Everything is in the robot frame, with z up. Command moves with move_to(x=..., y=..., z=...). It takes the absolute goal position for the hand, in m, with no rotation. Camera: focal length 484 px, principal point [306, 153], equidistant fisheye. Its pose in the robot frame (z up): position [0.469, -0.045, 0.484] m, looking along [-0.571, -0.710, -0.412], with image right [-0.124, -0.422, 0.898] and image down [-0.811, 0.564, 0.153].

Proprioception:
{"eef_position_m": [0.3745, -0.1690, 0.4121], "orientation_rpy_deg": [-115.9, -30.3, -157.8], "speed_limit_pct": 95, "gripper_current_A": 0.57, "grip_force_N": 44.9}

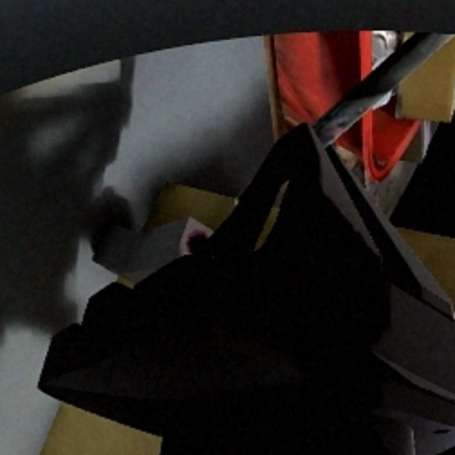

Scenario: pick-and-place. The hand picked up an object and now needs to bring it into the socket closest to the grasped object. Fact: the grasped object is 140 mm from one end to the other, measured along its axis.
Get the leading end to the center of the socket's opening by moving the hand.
move_to(x=0.3562, y=-0.1587, z=0.3933)
